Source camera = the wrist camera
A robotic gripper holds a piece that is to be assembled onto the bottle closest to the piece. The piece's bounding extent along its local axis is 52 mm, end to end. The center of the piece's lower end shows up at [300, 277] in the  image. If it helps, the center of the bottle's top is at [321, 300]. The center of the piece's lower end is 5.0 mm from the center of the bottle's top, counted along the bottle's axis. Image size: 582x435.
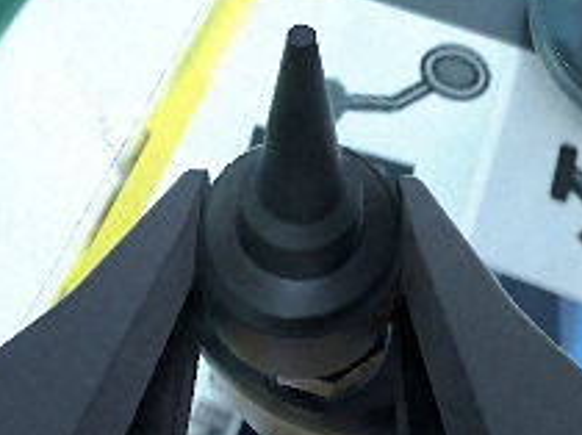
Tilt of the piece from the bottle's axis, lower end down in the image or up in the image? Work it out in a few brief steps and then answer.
Lower end at [300, 277]
50 mm back along its center line: [301, 49]
If it were straight, that would be at [291, 119]
The difference has a component of 72.6 px up in the image
At about 10.32 px/mm, that's 72.6 / 10.32 = 7.0 mm
Its tail end leans asin(7.0 / 50) = 8° that way, so its lower end points down in the image
=> Down

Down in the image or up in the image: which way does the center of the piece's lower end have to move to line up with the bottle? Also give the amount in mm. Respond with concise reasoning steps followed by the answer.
Lower end at [300, 277], bottle at [321, 300]
Gap along the axis ≈ 5.0 mm
Pushed straight on, it lands at [300, 286]
Its miss has a component of 14.1 px up in the image
Scale that way ≈ 7.46 px/mm
Offset = 14.1 / 7.46 = 1.9 mm
=> Down, 1.9 mm

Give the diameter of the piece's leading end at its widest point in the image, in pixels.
193 px

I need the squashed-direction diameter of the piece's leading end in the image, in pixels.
189 px

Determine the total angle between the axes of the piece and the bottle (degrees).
8°
